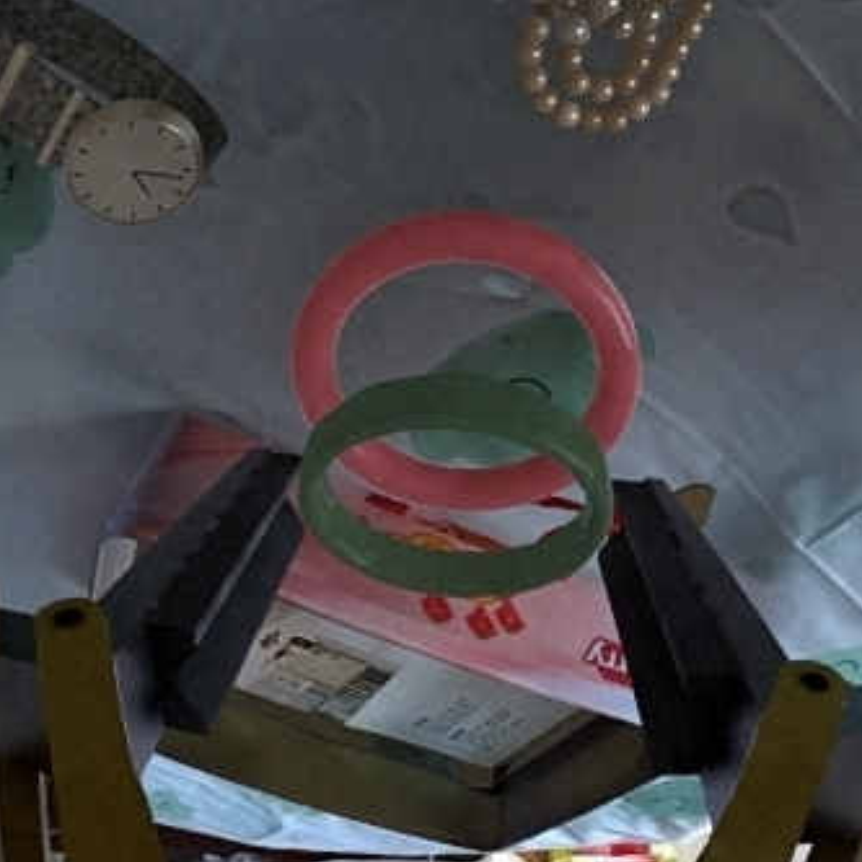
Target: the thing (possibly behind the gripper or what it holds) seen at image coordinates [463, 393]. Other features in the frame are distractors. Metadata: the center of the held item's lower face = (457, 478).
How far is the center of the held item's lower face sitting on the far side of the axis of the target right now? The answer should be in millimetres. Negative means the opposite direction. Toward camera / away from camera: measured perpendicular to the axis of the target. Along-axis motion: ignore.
10.5

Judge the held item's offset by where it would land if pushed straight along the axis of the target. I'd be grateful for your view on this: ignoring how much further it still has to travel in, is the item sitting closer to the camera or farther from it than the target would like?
farther

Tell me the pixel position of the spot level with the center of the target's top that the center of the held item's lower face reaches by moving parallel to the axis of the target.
(461, 428)

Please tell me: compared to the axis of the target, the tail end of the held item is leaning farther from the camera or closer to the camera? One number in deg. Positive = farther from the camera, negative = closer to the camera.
10

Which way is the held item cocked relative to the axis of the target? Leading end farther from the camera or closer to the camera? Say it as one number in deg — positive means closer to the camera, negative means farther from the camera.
10

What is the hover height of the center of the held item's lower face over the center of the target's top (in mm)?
18.4 mm
